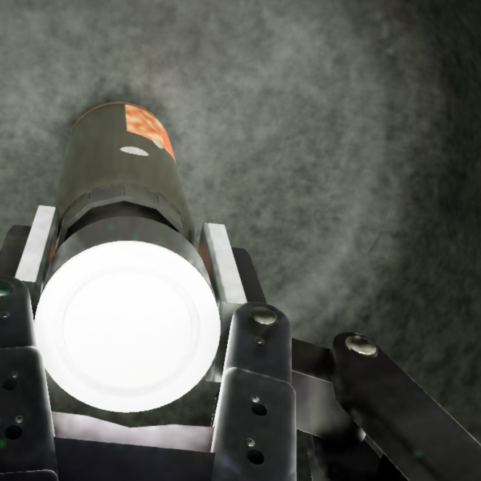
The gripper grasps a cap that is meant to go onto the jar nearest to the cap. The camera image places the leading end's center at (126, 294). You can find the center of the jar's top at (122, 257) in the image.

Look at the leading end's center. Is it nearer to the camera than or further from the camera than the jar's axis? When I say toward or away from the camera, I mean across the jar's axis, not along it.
further

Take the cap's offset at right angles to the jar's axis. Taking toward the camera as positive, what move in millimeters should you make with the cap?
4 mm

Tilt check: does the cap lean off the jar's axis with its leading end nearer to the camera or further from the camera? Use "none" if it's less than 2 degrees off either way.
further

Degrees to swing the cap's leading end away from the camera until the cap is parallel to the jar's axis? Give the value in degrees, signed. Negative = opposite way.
-6

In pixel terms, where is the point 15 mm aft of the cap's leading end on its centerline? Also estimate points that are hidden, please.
(127, 327)

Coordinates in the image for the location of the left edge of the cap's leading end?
(43, 297)

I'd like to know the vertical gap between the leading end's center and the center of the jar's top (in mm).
10 mm

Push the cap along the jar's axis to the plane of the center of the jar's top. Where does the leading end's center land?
(125, 271)
